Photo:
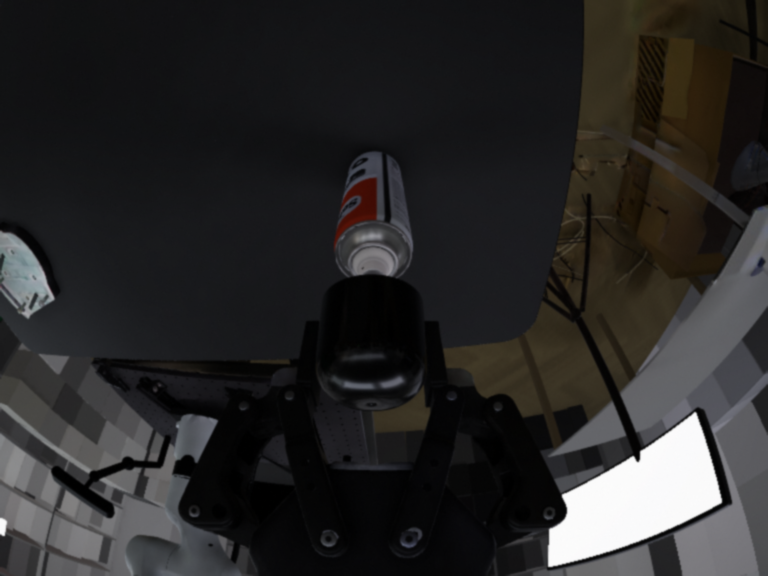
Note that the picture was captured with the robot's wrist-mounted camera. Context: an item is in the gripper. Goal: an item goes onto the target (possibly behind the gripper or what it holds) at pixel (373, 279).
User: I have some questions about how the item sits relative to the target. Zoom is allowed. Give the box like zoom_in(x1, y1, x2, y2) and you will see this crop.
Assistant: zoom_in(300, 210, 520, 430)
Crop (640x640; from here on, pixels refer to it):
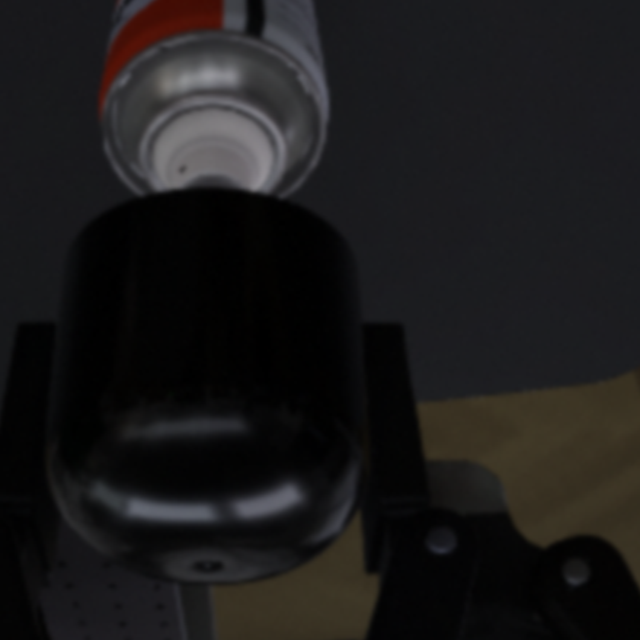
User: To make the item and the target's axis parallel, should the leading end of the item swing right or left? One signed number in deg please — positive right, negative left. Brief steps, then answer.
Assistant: Leading end at (210,282)
50 mm back along its center line: (207,551)
If it were straight, that would be at (208,524)
The difference has a component of 1.1 px left
At about 6.78 px/mm, that's 1.1 / 6.78 = 0.2 mm
Its rear end leans asin(0.2 / 50) = 0° that way
Answer: 0
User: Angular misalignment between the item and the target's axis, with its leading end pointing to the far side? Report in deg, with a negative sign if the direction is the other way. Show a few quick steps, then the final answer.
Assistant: If it were straight, the item would be seen about 44° from end-on
It's seen about 55° from end-on
Its rear end leans 55 - 44 = 11° to the far side, so its leading end points to the near side
Answer: -11
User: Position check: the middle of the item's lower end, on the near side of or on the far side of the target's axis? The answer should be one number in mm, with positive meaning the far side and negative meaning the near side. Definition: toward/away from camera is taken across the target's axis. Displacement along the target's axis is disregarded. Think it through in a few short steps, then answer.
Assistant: Leading end at (210,282), target at (212,202)
Gap along the axis ≈ 27.1 mm
Pushed straight on, it lands at (211,188)
Its miss has a component of 14.4 px to the near side
Scale that way ≈ 3.87 px/mm
Offset = 14.4 / 3.87 = 3.7 mm
Answer: -3.7
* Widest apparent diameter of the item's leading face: 295 px
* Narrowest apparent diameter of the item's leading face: 172 px
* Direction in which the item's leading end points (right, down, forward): [-0.01, -0.78, 0.62]
